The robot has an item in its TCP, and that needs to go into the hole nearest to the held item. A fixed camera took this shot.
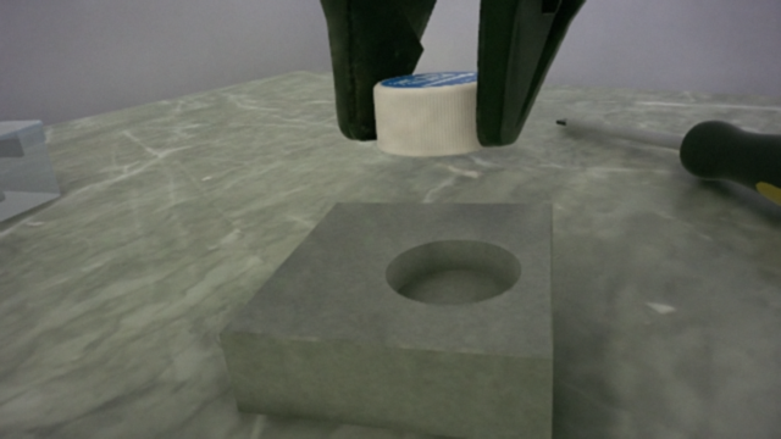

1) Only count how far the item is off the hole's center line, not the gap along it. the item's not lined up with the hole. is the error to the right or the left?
to the left
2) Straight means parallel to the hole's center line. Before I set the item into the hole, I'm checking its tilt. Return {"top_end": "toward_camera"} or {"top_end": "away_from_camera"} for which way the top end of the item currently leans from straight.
{"top_end": "away_from_camera"}
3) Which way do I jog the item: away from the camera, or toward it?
toward
